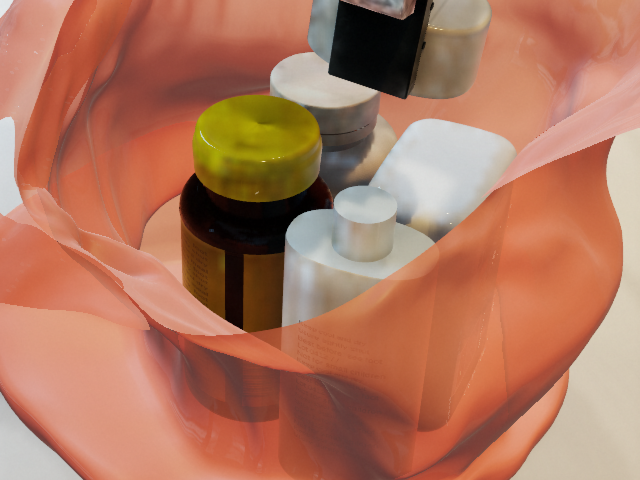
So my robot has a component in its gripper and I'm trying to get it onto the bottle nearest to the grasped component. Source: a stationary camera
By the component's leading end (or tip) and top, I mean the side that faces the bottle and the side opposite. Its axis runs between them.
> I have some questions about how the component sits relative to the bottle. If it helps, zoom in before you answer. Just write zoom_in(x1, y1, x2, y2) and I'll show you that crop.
zoom_in(260, 20, 570, 330)
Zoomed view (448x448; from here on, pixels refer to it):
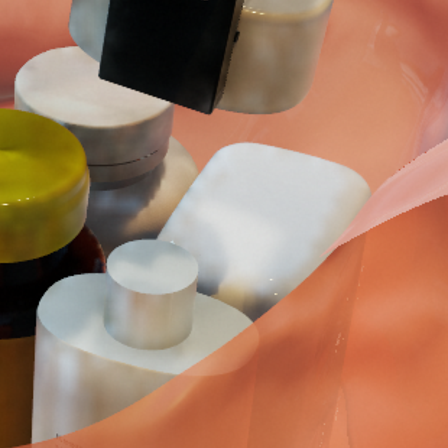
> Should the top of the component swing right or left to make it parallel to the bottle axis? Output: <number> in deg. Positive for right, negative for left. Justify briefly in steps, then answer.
Leading end at (190, 52)
10 mm back along its center line: (199, 5)
If it were straight, that would be at (194, 2)
The difference has a component of 5.0 px right
At about 5.67 px/mm, that's 5.0 / 5.67 = 0.9 mm
Its top leans asin(0.9 / 10) = 5° that way, so its leading end points left
Answer: -5
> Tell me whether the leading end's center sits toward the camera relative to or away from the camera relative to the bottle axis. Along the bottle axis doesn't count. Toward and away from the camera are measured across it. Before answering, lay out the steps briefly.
Leading end at (190, 52), bottle at (152, 266)
Gap along the axis ≈ 47.8 mm
Pushed straight on, it lands at (170, 265)
Its miss has a component of 2.5 px away from the camera
Scale that way ≈ 3.02 px/mm
Offset = 2.5 / 3.02 = 0.8 mm
Answer: Away
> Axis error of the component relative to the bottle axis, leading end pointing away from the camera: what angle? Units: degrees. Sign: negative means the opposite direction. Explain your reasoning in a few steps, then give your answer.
Leading end at (190, 52)
10 mm back along its center line: (199, 5)
If it were straight, that would be at (194, 2)
The difference has a component of 2.5 px toward the camera
At about 2.71 px/mm, that's 2.5 / 2.71 = 0.9 mm
Its top leans asin(0.9 / 10) = 5° that way, so its leading end points away from the camera
Answer: 5
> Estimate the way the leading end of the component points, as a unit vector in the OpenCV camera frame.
[-0.13, 0.72, 0.69]
